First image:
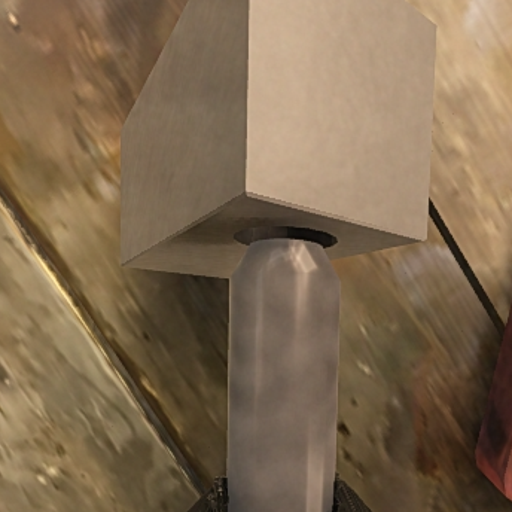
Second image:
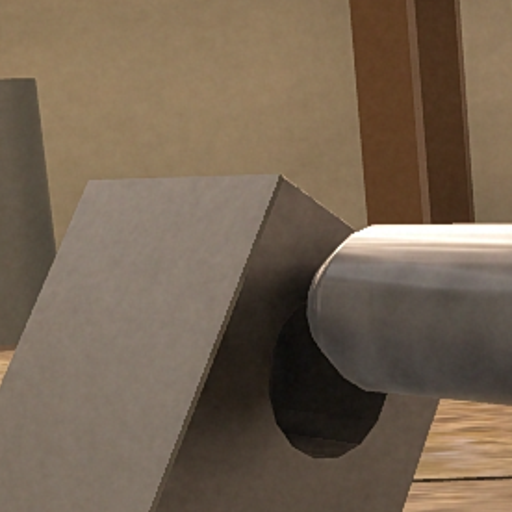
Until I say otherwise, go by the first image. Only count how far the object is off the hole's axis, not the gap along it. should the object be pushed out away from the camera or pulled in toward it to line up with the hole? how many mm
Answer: pushed out away from the camera, 10.5 mm
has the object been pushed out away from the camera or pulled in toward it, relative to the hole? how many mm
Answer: pulled in toward the camera, 10.5 mm
